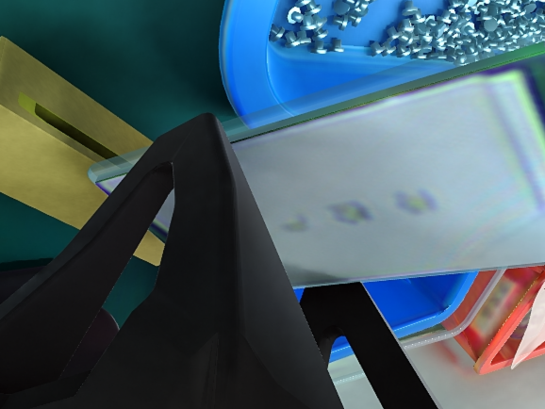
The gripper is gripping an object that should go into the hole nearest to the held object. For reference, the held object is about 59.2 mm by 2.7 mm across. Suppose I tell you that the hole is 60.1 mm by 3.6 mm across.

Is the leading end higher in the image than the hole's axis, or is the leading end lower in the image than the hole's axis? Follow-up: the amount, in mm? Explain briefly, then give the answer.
Leading end at [162, 238], hole at [124, 165]
Gap along the axis ≈ 3.8 mm
Pushed straight in, it lands at [151, 242]
Its miss has a component of 82.0 px toward the bottom of the picture
Scale that way ≈ 3.67 px/mm
Offset = 82.0 / 3.67 = 22.3 mm
Final answer: 22.3 mm lower
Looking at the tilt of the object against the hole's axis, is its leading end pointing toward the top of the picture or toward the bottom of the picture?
up
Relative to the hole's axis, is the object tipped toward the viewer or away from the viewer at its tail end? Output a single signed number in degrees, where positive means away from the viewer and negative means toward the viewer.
-9
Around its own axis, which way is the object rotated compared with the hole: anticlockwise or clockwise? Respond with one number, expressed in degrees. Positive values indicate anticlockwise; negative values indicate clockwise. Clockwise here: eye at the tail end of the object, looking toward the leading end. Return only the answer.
-14
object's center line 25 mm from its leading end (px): [235, 225]
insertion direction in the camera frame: [-0.83, 0.33, 0.45]
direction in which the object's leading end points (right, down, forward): [-0.80, 0.18, 0.58]
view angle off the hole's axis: 53°
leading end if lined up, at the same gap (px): [135, 160]
